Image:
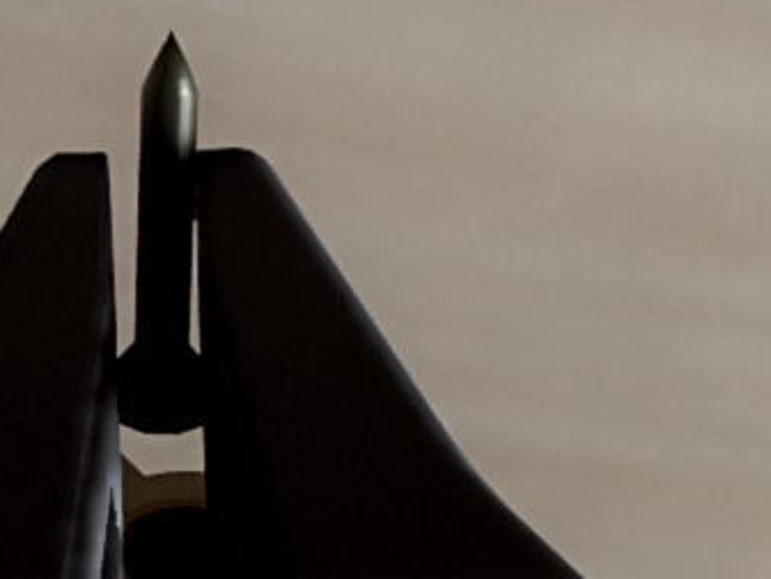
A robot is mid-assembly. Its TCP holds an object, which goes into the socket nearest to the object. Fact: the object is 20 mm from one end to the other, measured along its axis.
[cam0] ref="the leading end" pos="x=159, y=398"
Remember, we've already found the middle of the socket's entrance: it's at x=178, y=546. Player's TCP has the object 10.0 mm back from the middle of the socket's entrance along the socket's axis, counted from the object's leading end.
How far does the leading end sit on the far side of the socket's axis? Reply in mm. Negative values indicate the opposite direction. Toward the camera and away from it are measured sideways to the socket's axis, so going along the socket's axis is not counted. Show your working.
Leading end at x=159, y=398, socket at x=178, y=546
Gap along the axis ≈ 10.0 mm
Pushed straight in, it lands at x=177, y=569
Its miss has a component of 22.5 px toward the camera
Scale that way ≈ 12.8 px/mm
Offset = 22.5 / 12.8 = 1.8 mm
Answer: -1.8

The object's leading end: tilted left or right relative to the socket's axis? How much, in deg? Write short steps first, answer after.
Leading end at x=159, y=398
20 mm back along its center line: x=171, y=31
If it were straight, that would be at x=122, y=29
The difference has a component of 48.3 px right
At about 21.36 px/mm, that's 48.3 / 21.36 = 2.3 mm
Its tail end leans asin(2.3 / 20) = 7° that way, so its leading end points left
Answer: 7 degrees left

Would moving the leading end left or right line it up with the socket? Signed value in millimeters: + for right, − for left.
+0.2

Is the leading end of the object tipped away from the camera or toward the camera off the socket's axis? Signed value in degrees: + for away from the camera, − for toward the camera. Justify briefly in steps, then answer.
If it were straight, the object would be seen about 56° from end-on
It's seen about 55° from end-on
Its tail end leans 56 - 55 = 1° toward the camera, so its leading end points away from the camera
Answer: +1
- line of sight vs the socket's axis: 53 degrees
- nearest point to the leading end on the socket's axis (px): x=161, y=377
